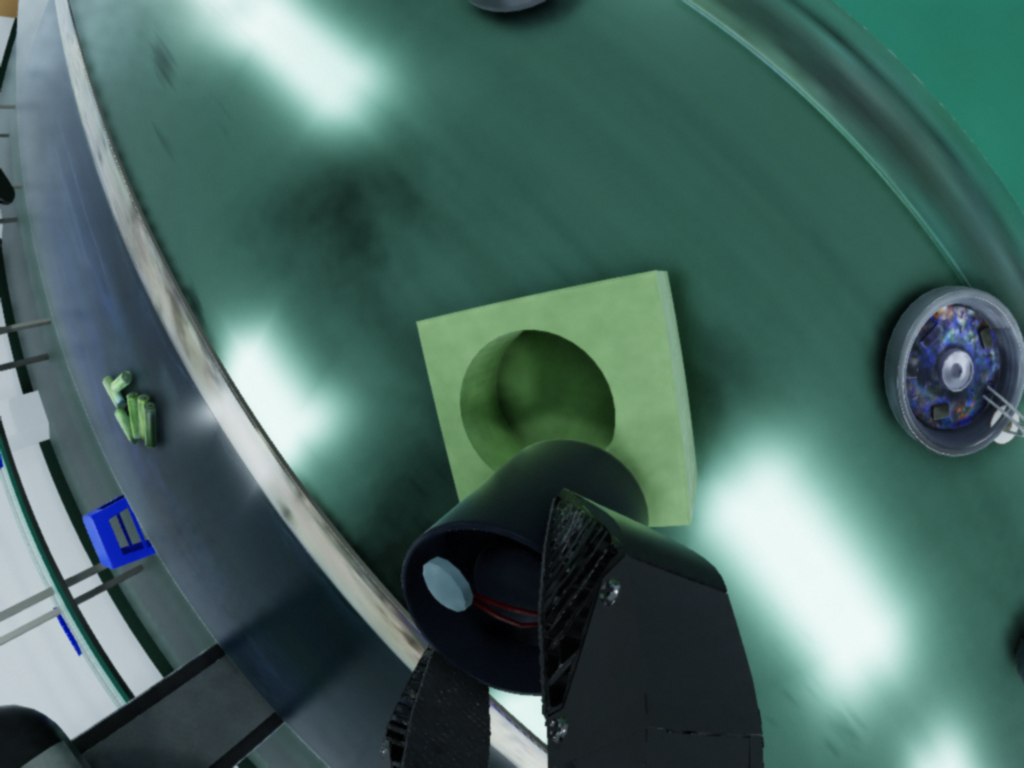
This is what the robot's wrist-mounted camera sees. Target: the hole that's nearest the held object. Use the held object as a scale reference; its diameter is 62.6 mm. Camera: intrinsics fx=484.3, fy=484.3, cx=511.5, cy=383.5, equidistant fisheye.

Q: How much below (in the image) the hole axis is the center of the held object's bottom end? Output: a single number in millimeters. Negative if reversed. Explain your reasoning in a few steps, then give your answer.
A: Leading end at (570, 511), hole at (533, 413)
Gap along the axis ≈ 2.8 mm
Pushed straight in, it lands at (572, 508)
Its miss has a component of 89.1 px toward the bottom of the picture
Scale that way ≈ 2.37 px/mm
Offset = 89.1 / 2.37 = 37.6 mm
Answer: 37.6
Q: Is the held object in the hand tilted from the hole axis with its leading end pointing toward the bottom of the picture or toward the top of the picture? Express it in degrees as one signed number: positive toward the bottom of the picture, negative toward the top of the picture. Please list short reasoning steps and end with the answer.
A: Leading end at (570, 511)
50 mm back along its center line: (520, 583)
If it were straight, that would be at (521, 583)
The difference has a component of 0.8 px toward the bottom of the picture
At about 2.53 px/mm, that's 0.8 / 2.53 = 0.3 mm
Its rear end leans asin(0.3 / 50) = 0° that way
Answer: 0
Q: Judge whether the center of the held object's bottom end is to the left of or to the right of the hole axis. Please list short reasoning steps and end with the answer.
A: Leading end at (570, 511), hole at (533, 413)
Gap along the axis ≈ 2.8 mm
Pushed straight in, it lands at (572, 508)
Its miss has a component of 43.3 px to the right
Scale that way ≈ 2.47 px/mm
Offset = 43.3 / 2.47 = 17.5 mm
Answer: Right
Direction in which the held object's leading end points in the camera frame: [0.40, -0.22, 0.89]
